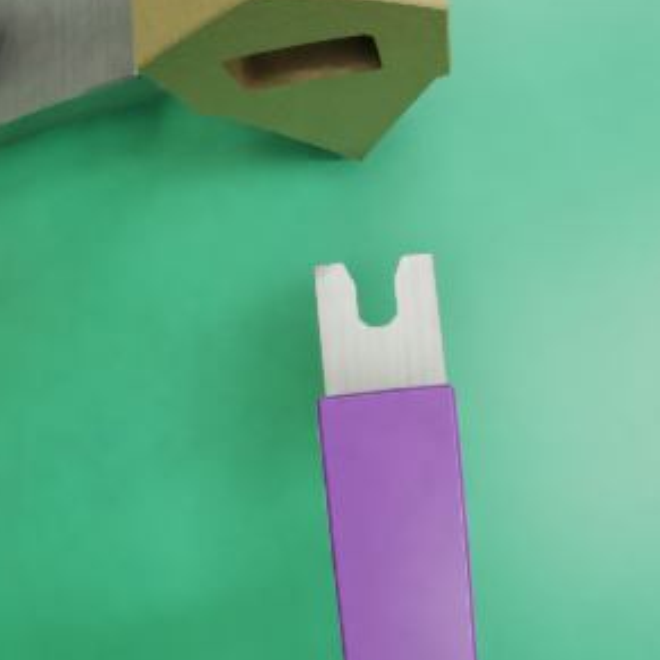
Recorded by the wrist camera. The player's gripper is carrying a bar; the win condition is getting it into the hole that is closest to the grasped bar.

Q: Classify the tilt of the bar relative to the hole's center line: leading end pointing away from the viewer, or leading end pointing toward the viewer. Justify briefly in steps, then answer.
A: If it were straight, the bar would be seen about 82° from end-on
It's seen about 71° from end-on
Its tail end leans 82 - 71 = 11° toward the viewer, so its leading end points away from the viewer
Answer: away

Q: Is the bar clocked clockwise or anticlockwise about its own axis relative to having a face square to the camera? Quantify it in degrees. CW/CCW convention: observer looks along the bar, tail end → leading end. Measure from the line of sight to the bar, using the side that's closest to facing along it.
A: 3 deg anticlockwise

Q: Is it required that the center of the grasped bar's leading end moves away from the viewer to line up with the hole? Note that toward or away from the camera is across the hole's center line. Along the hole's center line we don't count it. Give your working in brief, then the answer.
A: Leading end at [373, 262], hole at [304, 63]
Gap along the axis ≈ 33.1 mm
Pushed straight in, it lands at [352, 70]
Its miss has a component of 11.6 px away from the viewer
Scale that way ≈ 2.47 px/mm
Offset = 11.6 / 2.47 = 4.7 mm
Answer: no

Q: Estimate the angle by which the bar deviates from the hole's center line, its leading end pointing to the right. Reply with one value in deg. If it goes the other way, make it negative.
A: 0
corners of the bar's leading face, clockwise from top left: [312, 265], [432, 251], [432, 260], [316, 273]
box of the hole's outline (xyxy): [218, 33, 383, 92]
